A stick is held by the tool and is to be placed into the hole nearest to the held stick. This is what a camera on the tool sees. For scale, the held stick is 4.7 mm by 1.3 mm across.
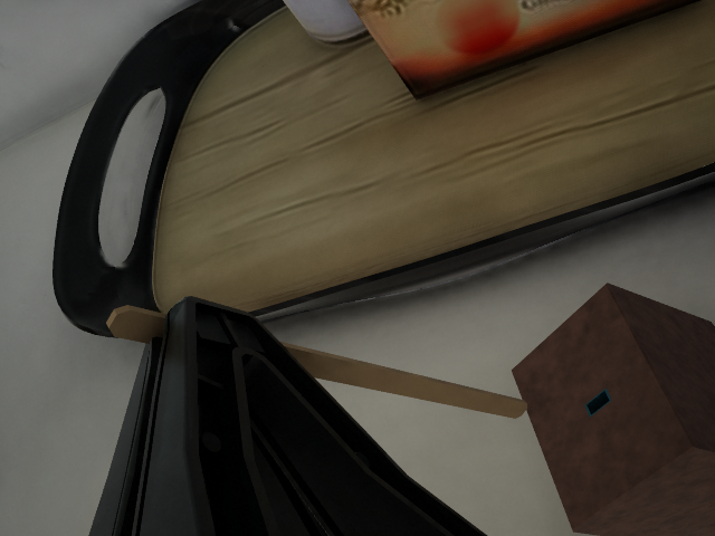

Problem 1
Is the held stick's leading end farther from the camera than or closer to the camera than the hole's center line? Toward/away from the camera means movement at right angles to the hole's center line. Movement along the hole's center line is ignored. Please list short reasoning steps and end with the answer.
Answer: Leading end at (522, 410), hole at (597, 402)
Gap along the axis ≈ 20.3 mm
Pushed straight in, it lands at (582, 424)
Its miss has a component of 10.9 px farther from the camera
Scale that way ≈ 3.15 px/mm
Offset = 10.9 / 3.15 = 3.5 mm
=> Farther

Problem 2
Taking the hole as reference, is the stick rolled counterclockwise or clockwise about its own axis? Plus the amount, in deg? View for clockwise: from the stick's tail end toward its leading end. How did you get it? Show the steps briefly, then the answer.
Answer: Across its leading end, its midline runs from (517, 417) to (528, 402)
Matched to the hole, that would run from (515, 415) to (530, 404)
So it's rolled about 18° counterclockwise
=> Counterclockwise, 18 deg

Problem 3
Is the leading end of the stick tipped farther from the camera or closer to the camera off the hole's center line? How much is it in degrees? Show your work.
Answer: If it were straight, the stick would be seen about 47° from end-on
It's seen about 31° from end-on
Its tail end leans 47 - 31 = 16° closer to the camera, so its leading end points farther from the camera
=> Farther, 16 deg

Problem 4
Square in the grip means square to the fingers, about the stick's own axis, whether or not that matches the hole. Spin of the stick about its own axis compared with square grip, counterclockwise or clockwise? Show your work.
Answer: Across its leading end, its midline runs from (517, 417) to (528, 402)
Square in the fingers, that would run from (515, 416) to (529, 403)
So it's rolled about 12° counterclockwise
=> Counterclockwise

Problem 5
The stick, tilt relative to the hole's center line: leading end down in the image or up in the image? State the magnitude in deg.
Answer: 0 deg

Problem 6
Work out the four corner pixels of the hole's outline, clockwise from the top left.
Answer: (586, 404), (604, 390), (609, 400), (591, 414)

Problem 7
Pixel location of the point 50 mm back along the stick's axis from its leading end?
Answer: (386, 379)

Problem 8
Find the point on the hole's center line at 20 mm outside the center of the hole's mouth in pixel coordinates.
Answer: (539, 387)

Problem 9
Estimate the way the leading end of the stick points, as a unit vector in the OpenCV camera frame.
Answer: [0.67, 0.24, 0.70]
